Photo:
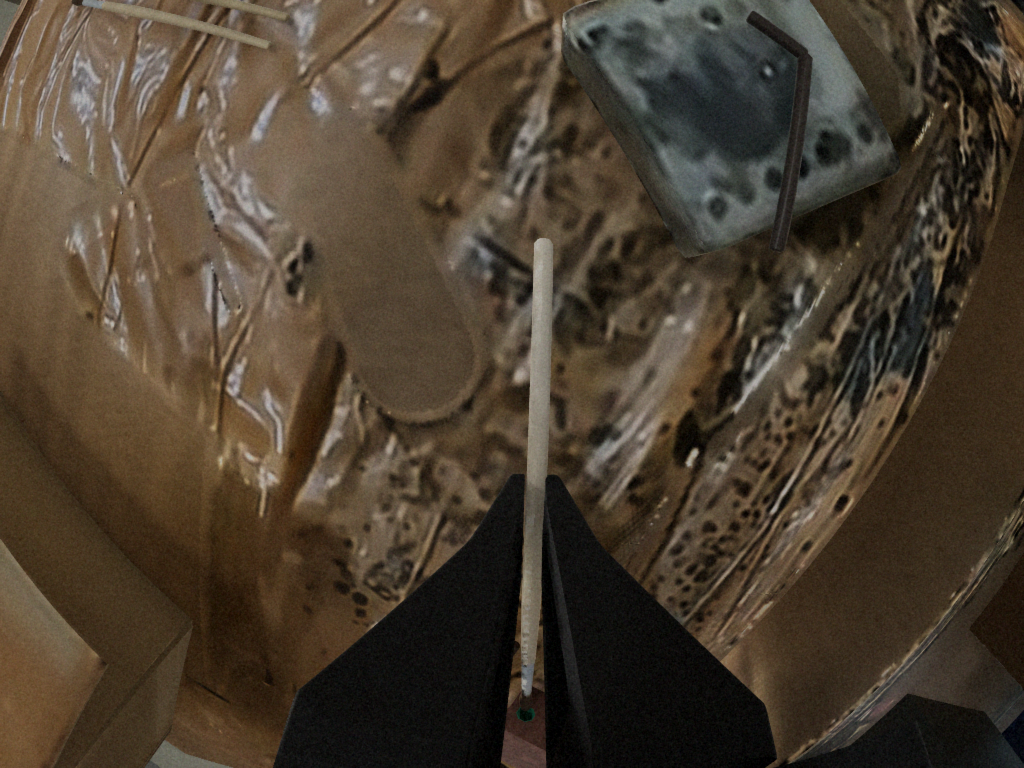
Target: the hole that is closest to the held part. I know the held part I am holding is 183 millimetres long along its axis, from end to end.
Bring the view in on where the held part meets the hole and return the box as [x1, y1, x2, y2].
[480, 640, 580, 740]
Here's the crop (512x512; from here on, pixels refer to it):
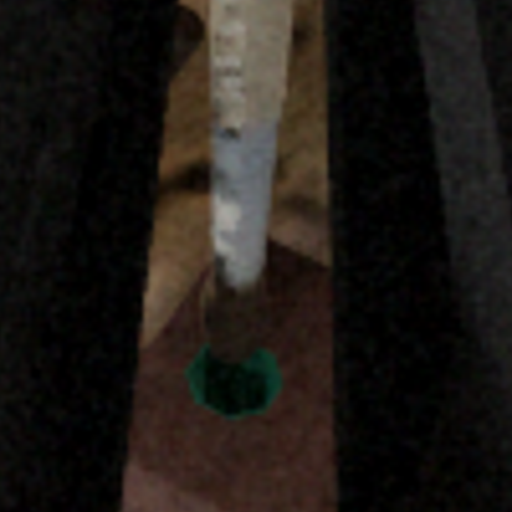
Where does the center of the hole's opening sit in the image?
[234, 378]
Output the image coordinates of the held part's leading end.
[232, 342]
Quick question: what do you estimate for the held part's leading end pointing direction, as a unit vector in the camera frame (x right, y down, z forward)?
[0.00, 0.88, 0.47]
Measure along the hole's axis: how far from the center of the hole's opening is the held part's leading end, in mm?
1.5 mm
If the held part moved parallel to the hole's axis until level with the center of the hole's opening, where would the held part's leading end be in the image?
[232, 349]
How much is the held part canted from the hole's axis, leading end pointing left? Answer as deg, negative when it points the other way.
-1
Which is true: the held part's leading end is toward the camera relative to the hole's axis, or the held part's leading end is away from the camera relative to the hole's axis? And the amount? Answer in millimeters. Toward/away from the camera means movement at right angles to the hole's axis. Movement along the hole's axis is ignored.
away, 2.8 mm
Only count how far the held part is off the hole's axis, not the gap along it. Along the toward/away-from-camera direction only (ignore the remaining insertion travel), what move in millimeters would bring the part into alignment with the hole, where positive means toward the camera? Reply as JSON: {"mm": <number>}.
{"mm": 2.8}
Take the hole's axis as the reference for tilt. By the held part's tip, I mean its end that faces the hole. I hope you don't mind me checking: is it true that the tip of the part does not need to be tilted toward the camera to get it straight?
No
